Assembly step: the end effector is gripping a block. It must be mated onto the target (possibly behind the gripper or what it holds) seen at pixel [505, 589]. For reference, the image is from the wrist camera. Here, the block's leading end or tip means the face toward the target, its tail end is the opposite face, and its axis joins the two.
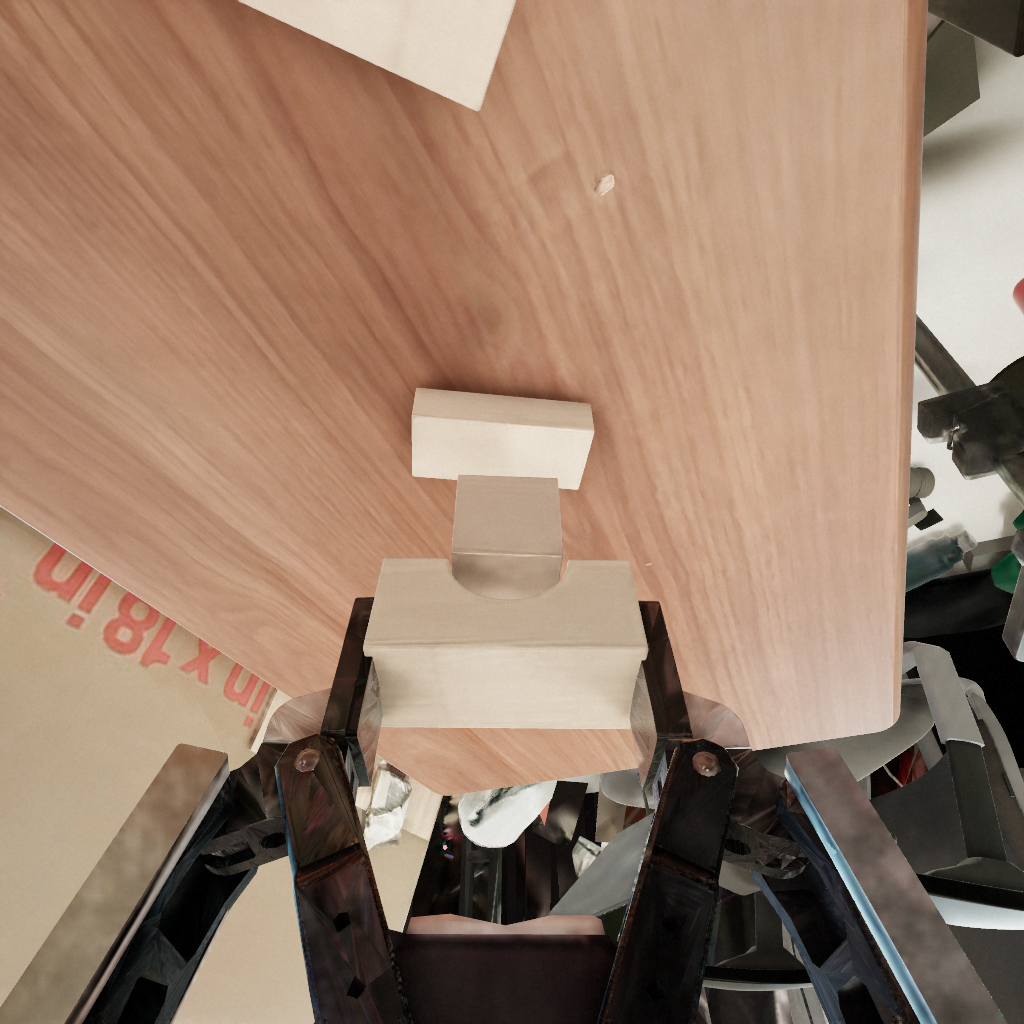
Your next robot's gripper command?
Tilt the block's tail end 11° farther from the camera, pivoting on its leading end. Move the block 5 mm farther from the camera. Then guide it straight on.
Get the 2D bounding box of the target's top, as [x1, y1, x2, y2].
[449, 553, 564, 620]
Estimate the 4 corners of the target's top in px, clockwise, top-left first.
(449, 553), (564, 556), (553, 620), (452, 618)
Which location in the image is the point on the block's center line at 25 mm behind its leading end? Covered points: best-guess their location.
(505, 677)
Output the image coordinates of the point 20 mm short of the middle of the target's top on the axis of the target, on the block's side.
(504, 654)
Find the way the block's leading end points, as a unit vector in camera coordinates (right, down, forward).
[0.00, -0.60, 0.80]
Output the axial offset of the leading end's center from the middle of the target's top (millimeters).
7 mm
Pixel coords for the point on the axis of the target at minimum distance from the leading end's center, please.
(505, 610)
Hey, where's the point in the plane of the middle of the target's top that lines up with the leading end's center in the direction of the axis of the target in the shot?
(506, 578)
